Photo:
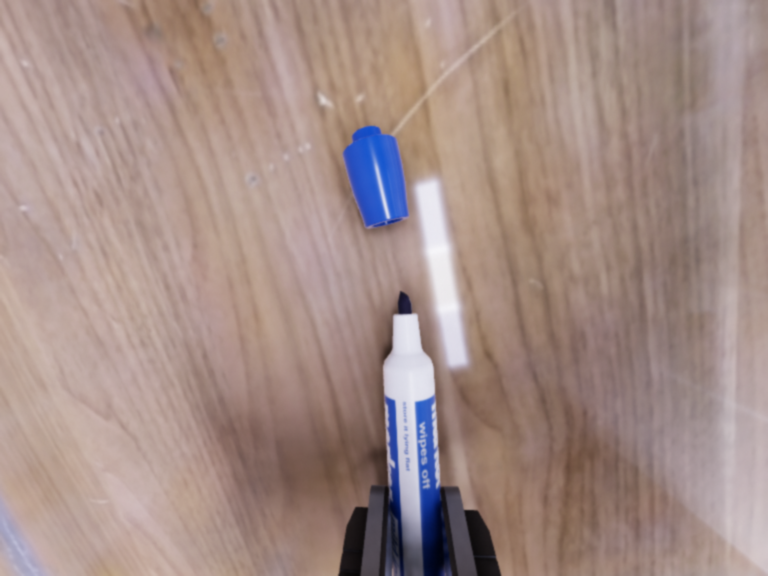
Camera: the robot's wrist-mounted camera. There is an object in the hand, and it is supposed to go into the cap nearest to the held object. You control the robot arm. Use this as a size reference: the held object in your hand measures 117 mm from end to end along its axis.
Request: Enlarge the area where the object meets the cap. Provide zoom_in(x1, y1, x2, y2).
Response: zoom_in(320, 190, 530, 400)
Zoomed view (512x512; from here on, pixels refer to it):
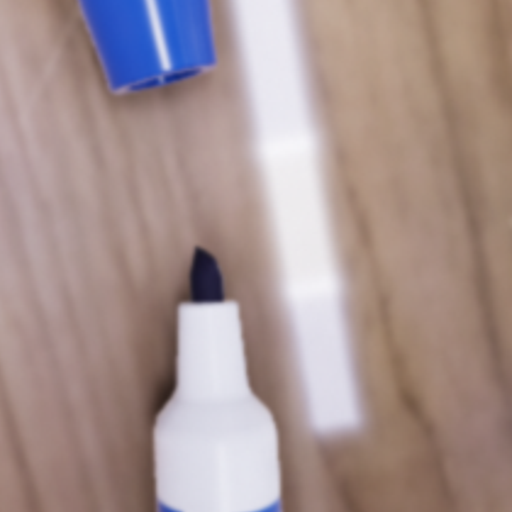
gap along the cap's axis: 24.6 mm
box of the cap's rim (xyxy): [127, 69, 201, 90]
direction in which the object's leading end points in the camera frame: [-0.05, -1.00, 0.05]
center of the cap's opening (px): (164, 80)
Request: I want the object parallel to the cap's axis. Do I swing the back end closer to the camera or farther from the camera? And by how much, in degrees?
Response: farther, 13 degrees
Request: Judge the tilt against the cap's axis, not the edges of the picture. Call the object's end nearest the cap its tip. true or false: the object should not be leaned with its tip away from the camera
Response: true
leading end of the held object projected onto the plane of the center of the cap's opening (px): (162, 83)
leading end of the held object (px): (201, 245)
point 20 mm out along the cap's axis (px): (197, 219)
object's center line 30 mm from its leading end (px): (211, 444)
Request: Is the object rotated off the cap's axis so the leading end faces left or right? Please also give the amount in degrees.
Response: right, 10 degrees
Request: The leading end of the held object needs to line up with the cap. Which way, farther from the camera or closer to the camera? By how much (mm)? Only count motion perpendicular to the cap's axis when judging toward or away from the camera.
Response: Can't tell exactly from this view: probably between 9.0 mm closer and 5.0 mm farther. A closer look or another angle would help.
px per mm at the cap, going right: 7.3
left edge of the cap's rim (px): (126, 89)
